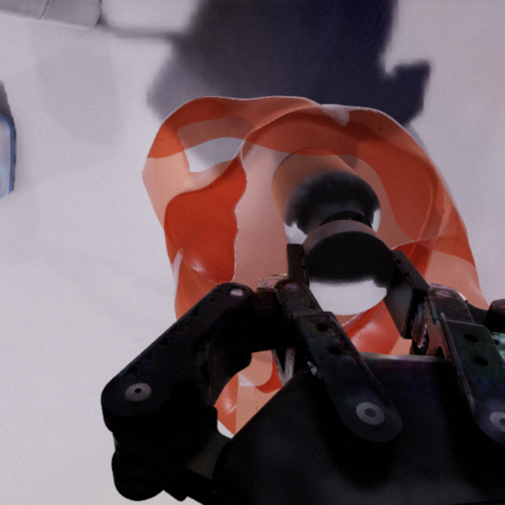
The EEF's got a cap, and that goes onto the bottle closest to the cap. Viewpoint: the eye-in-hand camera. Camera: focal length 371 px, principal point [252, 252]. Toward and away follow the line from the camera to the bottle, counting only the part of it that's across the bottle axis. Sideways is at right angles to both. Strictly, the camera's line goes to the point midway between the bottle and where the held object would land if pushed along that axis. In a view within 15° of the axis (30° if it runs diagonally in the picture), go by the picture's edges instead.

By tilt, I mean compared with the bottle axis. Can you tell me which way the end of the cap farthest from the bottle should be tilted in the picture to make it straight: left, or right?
Right
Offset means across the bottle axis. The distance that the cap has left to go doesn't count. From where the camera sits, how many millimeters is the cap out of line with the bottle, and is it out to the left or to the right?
6.5 mm, to the left
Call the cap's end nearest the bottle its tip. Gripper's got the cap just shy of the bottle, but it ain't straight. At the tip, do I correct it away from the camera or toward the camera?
Toward
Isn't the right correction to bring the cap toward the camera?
No
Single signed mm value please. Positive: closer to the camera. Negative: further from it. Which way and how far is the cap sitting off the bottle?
6.0
